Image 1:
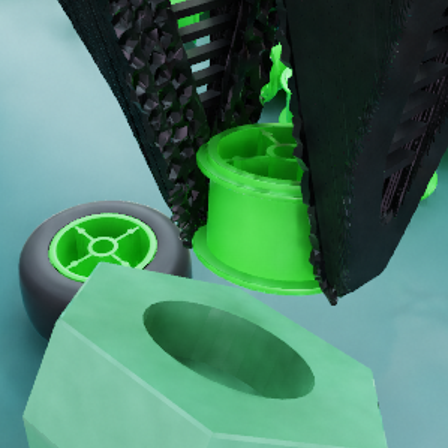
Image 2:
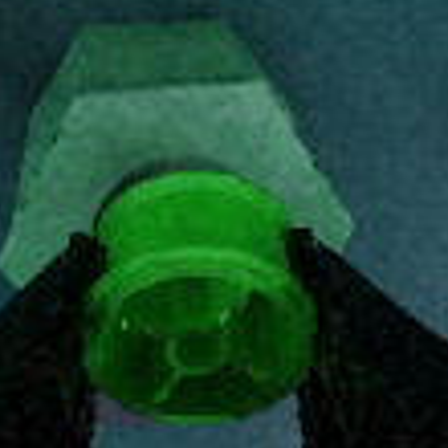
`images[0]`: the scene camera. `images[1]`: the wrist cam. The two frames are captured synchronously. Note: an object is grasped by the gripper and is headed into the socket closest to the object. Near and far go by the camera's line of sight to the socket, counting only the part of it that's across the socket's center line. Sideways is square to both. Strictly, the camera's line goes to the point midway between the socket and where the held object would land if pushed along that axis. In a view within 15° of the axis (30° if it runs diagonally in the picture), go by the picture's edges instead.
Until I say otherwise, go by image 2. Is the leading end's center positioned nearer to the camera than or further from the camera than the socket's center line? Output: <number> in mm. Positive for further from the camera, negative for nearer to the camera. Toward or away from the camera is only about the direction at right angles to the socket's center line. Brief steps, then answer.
Image 2: leading end at (195, 253), socket at (181, 243)
Image 1: leading end at (280, 255), socket at (228, 346)
Let g be the gap along the axis, d the offset away from image 2's camera, and s the offset to the right in image 2
s ≈ 1.8 mm
In image 2 it looks 2.3 mm out along the axis: 0.34 g + 0.94 d - 0.02 s = 2.3
In image 1 it looks 20.1 mm out along the axis: 0.93 g - 0.37 d - 0.05 s = 20.1
Solving: g = 19.8 mm, d = -4.7 mm
Answer: -4.7

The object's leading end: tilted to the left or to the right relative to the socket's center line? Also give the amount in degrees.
13° right

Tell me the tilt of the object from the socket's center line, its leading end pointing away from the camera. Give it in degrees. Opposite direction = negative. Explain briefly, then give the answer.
Leading end at (195, 253)
20 mm back along its center line: (197, 343)
If it were straight, that would be at (217, 302)
The difference has a component of 34.2 px further from the camera
At about 6.63 px/mm, that's 34.2 / 6.63 = 5.2 mm
Its tail end leans asin(5.2 / 20) = 15° that way, so its leading end points nearer to the camera
Answer: -15
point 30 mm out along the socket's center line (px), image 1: (286, 208)
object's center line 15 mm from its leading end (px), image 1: (287, 184)
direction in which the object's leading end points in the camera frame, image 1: [-0.02, 0.91, 0.41]
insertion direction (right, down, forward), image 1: [-0.33, 0.91, 0.26]
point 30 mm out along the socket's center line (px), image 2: (205, 306)
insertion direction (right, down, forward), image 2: [-0.13, -0.21, 0.97]
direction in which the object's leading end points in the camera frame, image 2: [0.00, -0.51, 0.86]
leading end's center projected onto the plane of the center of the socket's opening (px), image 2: (181, 219)
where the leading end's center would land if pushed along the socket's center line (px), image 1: (243, 343)

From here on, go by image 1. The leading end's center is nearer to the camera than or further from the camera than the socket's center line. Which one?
further

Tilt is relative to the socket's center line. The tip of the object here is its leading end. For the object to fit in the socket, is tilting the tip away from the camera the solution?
No

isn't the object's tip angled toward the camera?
no
